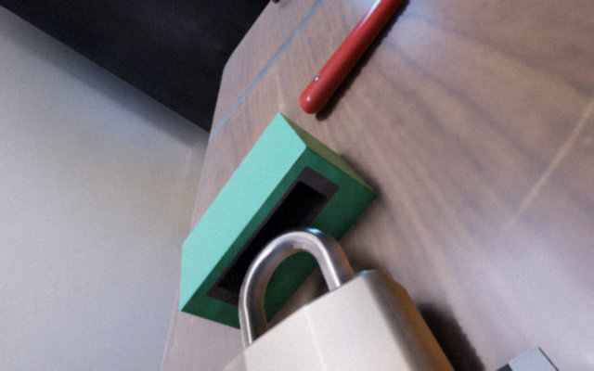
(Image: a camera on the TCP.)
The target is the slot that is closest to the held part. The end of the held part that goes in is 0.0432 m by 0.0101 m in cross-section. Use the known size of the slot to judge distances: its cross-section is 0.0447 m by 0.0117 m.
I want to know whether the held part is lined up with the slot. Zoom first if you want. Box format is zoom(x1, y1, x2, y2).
zoom(70, 21, 420, 371)
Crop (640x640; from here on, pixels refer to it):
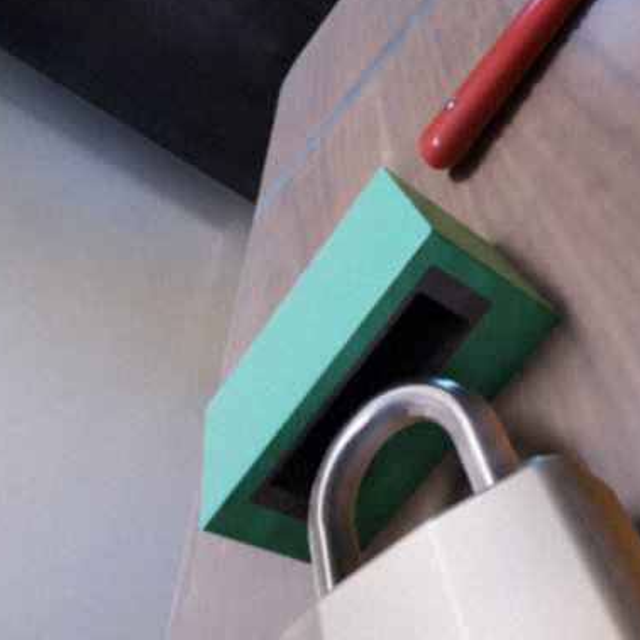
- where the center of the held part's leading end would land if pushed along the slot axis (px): (373, 393)
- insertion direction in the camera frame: [-0.26, -0.45, 0.86]
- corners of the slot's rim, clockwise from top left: (419, 290), (470, 322), (322, 504), (268, 484)

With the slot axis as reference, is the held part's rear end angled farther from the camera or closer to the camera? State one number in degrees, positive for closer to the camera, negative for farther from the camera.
-10.7
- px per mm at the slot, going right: 5.8
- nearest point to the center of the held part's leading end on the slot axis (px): (369, 412)
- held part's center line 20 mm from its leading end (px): (405, 499)

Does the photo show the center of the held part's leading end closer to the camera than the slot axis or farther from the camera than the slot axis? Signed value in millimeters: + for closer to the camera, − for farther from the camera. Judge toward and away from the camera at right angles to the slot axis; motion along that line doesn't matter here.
+2

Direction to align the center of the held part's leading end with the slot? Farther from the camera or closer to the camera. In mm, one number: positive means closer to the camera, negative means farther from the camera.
-2
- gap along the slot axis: 2 mm
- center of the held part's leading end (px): (376, 400)

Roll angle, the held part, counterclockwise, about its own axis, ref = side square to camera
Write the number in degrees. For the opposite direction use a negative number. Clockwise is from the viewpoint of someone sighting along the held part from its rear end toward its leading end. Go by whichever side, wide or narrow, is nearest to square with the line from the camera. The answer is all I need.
+30.5
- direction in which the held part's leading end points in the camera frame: [-0.26, -0.61, 0.75]
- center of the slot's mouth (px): (367, 405)

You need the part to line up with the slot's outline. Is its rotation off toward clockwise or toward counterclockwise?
It's off toward clockwise.

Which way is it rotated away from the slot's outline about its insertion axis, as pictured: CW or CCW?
CW
